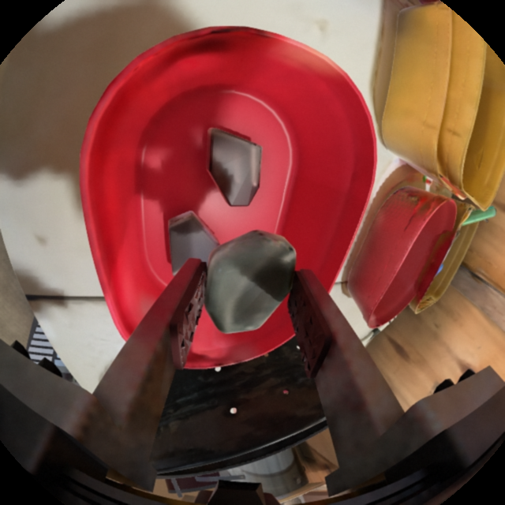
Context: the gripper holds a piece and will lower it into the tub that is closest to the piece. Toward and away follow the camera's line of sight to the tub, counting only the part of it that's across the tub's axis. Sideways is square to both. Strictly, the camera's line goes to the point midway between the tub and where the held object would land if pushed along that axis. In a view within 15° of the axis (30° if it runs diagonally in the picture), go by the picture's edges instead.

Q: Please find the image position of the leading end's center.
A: [243, 274]
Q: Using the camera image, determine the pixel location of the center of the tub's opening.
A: [245, 262]
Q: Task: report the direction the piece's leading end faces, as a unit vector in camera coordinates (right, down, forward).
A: [-0.23, -0.46, 0.86]
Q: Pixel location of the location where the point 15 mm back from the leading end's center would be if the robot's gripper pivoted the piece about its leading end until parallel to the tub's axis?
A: [256, 297]
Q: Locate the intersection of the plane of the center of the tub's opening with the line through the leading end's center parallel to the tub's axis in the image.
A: [239, 265]
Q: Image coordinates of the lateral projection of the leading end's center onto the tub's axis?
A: [250, 271]
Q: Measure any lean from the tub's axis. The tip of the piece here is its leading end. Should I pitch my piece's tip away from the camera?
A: No.
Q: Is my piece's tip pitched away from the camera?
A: Yes.
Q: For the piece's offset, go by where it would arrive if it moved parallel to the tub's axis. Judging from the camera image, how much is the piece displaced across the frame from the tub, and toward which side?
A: 3.2 mm toward the left
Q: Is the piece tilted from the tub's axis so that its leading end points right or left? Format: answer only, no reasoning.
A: right
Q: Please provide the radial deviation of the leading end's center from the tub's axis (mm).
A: 3.2 mm
